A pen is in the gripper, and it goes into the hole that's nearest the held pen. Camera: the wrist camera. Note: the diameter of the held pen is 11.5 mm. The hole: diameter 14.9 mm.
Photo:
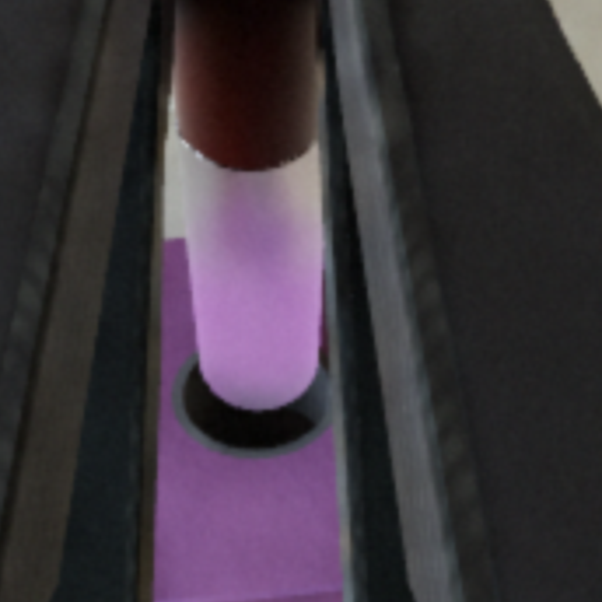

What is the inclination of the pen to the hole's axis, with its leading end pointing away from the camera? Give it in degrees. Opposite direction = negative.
15
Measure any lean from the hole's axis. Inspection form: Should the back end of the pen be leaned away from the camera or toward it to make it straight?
The back end should be leaned 15° away from the camera.
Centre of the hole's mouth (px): (256, 392)
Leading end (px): (259, 359)
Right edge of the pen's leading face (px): (318, 356)
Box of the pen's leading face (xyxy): [199, 308, 318, 413]
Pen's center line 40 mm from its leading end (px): (251, 117)
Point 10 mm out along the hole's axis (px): (253, 324)
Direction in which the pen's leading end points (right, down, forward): [0.02, 0.64, 0.77]
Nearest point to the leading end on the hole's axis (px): (254, 358)
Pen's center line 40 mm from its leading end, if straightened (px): (241, 23)
